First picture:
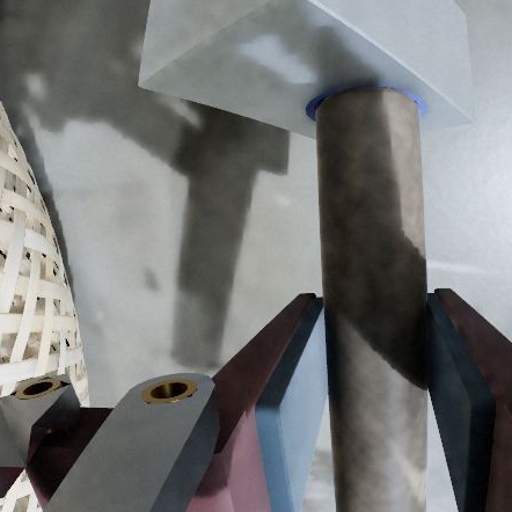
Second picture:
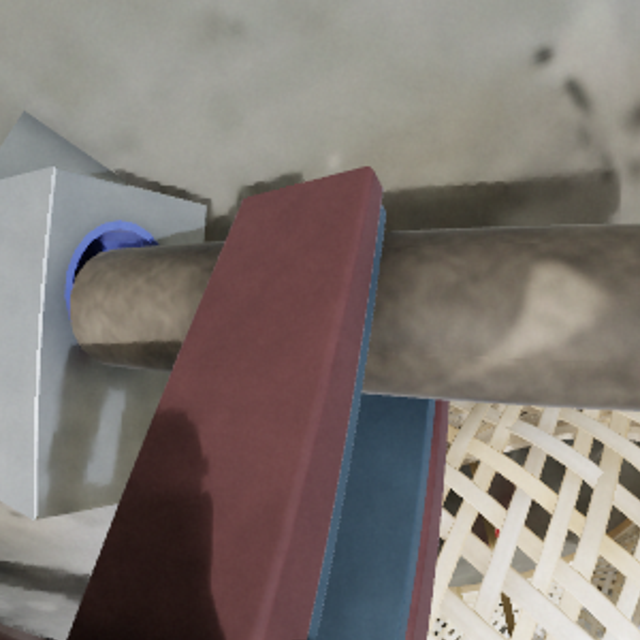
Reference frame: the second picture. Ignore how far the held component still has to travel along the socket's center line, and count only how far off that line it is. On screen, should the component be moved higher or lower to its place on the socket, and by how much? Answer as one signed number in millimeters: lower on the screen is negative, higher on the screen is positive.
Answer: +4 mm
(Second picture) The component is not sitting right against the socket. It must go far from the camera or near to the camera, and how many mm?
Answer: Far from the camera, by 3 mm.
